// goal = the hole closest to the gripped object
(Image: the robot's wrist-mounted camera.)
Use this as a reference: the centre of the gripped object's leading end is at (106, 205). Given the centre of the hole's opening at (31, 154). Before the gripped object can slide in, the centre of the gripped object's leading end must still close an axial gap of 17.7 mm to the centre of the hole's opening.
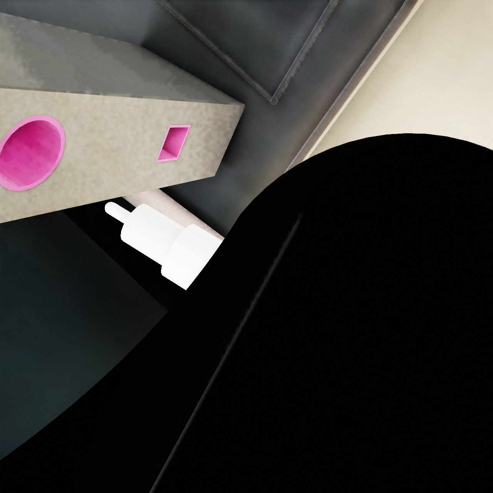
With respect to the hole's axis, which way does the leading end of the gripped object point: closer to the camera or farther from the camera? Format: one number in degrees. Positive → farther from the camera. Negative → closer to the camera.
-4
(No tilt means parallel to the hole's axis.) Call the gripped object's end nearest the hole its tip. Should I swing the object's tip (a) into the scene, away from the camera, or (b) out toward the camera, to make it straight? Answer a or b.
a
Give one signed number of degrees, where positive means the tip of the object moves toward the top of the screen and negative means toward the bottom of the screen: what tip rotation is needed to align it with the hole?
3
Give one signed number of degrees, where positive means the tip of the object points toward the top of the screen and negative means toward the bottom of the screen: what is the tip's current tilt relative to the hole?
-3
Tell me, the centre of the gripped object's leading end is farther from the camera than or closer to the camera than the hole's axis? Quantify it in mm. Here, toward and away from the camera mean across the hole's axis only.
4.4 mm farther
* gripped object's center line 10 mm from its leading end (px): (146, 229)
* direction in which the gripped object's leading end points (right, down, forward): [-0.85, -0.51, 0.16]
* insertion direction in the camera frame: [-0.82, -0.53, 0.23]
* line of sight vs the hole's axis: 51°
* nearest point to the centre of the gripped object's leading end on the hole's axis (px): (96, 198)
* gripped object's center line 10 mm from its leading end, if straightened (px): (143, 230)
